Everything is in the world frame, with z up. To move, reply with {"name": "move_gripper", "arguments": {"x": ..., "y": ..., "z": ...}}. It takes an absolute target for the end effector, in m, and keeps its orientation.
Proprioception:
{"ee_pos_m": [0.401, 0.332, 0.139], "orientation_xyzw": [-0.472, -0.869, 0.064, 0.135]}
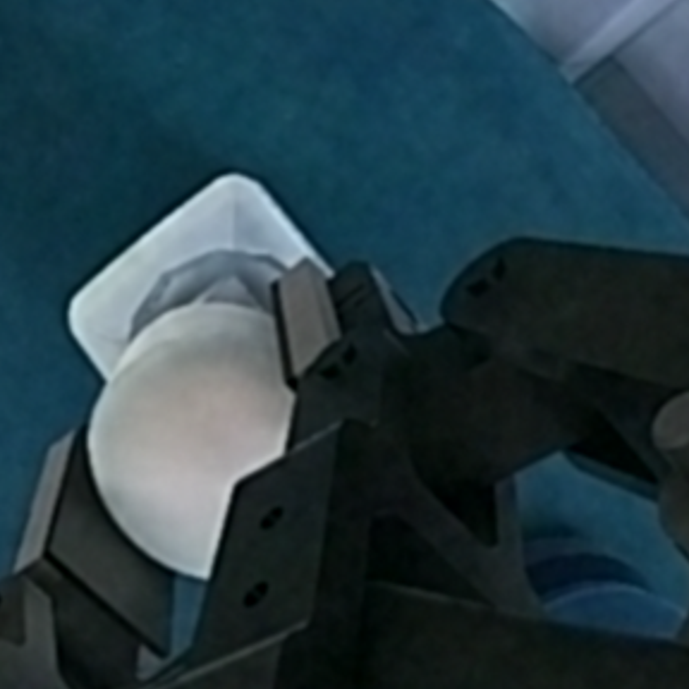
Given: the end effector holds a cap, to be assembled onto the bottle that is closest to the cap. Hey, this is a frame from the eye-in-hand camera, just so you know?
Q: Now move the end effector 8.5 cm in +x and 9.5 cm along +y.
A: {"name": "move_gripper", "arguments": {"x": 0.486, "y": 0.427, "z": 0.139}}
